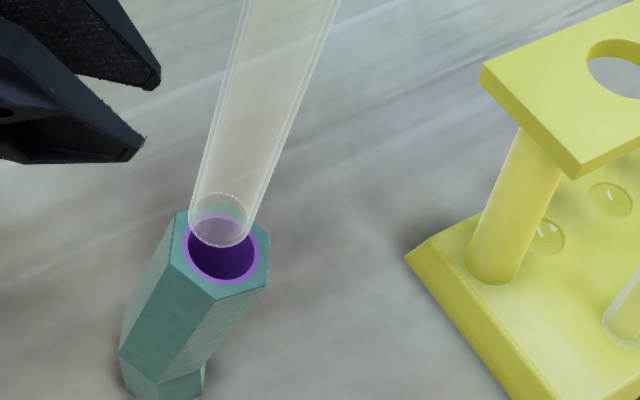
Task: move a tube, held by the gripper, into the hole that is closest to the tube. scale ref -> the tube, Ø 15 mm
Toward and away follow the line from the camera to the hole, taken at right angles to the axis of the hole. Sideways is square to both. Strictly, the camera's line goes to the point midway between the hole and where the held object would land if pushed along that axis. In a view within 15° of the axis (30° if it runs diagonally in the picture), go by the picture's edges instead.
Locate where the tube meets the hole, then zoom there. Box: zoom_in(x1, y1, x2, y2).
zoom_in(140, 30, 410, 300)
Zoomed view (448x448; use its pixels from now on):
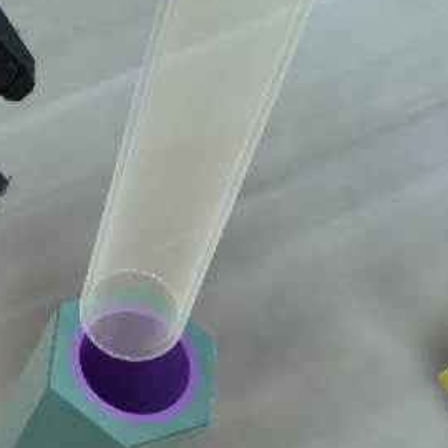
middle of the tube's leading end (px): x=132, y=314
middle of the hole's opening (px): x=135, y=362
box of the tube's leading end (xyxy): [79, 267, 184, 362]
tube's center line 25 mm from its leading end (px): x=160, y=227
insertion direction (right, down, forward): [-0.39, 0.51, 0.77]
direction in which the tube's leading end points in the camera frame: [-0.25, 0.46, 0.85]
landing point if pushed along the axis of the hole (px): x=127, y=322
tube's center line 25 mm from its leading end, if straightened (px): x=190, y=218

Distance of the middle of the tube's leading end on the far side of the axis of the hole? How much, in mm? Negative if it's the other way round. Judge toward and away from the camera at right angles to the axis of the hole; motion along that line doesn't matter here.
5

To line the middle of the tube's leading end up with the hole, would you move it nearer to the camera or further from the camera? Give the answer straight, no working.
nearer

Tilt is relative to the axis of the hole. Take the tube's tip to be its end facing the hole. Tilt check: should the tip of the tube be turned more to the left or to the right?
left

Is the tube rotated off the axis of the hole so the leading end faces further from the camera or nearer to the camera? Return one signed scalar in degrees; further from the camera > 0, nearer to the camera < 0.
8

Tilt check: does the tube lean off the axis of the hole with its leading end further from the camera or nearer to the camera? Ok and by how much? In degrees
8° further
